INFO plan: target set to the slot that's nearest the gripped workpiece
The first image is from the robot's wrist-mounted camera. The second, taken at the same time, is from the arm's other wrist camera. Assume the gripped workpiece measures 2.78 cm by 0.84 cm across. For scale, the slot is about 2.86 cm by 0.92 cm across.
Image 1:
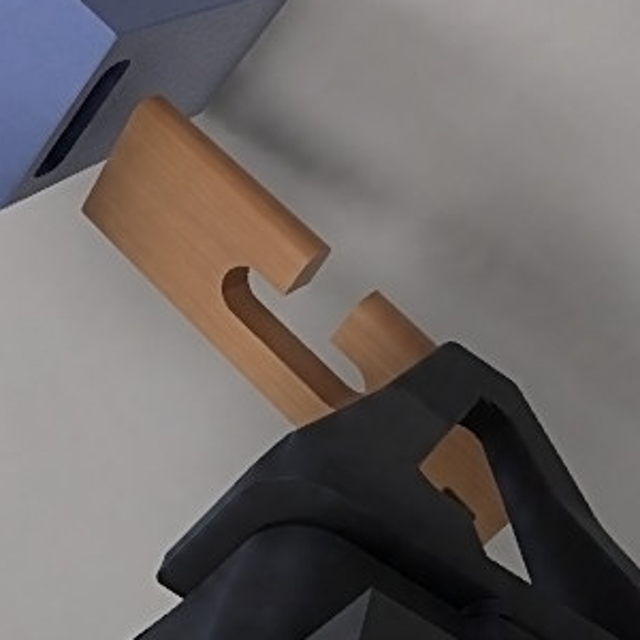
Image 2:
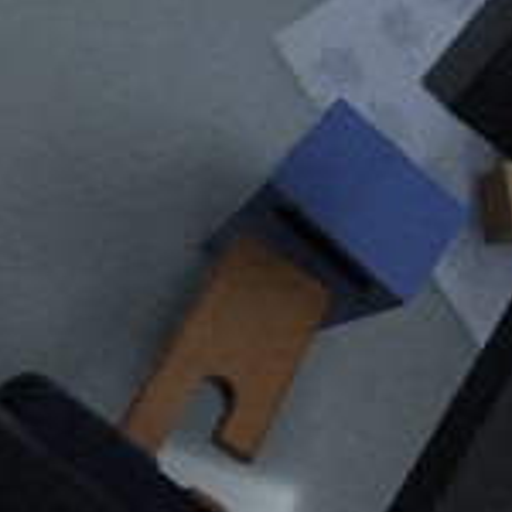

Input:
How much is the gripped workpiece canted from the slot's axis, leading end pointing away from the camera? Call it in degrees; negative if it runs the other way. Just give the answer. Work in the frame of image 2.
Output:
9

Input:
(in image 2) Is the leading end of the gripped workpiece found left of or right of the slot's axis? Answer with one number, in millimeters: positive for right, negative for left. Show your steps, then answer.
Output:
Leading end at (281, 268), slot at (323, 248)
Gap along the axis ≈ 7.9 mm
Pushed straight in, it lands at (301, 243)
Its miss has a component of 20.7 px left
Scale that way ≈ 4.22 px/mm
Offset = 20.7 / 4.22 = 4.9 mm
So: -4.9

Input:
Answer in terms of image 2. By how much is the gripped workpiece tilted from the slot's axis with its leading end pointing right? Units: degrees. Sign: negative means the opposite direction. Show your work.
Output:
Leading end at (281, 268)
30 mm back along its center line: (220, 379)
If it were straight, that would be at (200, 371)
The difference has a component of 20.8 px right
At about 4.65 px/mm, that's 20.8 / 4.65 = 4.5 mm
Its tail end leans asin(4.5 / 30) = 9° that way, so its leading end points left
So: -9

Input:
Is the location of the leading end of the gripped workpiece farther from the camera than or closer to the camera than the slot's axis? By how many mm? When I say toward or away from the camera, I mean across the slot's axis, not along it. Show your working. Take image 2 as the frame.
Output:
Image 2: leading end at (281, 268), slot at (323, 248)
Image 1: leading end at (122, 156), slot at (81, 120)
Let g be the gap along the axis, d the offset away from image 2's camera, and s the offset to the right in image 2
s ≈ -4.9 mm
In image 2 it looks 9.8 mm out along the axis: 0.93 g + 0.36 d = 9.8
In image 1 it looks -0.6 mm across the axis (down is positive): -0.65 d - 0.76 s = -0.6
Solving: g = 8.0 mm, d = 6.7 mm
So: Farther, 6.7 mm

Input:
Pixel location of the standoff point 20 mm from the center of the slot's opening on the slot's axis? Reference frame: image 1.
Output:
(161, 199)

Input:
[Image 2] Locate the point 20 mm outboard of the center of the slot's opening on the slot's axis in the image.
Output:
(272, 315)

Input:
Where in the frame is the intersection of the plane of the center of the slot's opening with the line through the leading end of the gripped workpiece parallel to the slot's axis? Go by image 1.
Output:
(92, 126)

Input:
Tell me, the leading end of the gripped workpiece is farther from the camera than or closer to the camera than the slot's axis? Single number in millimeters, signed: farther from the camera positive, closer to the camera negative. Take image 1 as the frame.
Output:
8.2

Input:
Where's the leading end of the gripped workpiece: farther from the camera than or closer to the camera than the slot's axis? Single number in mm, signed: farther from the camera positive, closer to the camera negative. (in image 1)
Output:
8.2

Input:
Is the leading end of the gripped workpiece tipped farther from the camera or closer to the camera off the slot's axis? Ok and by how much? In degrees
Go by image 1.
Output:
Farther, 13°

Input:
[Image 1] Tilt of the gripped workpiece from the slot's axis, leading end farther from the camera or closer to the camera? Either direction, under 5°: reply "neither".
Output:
Farther
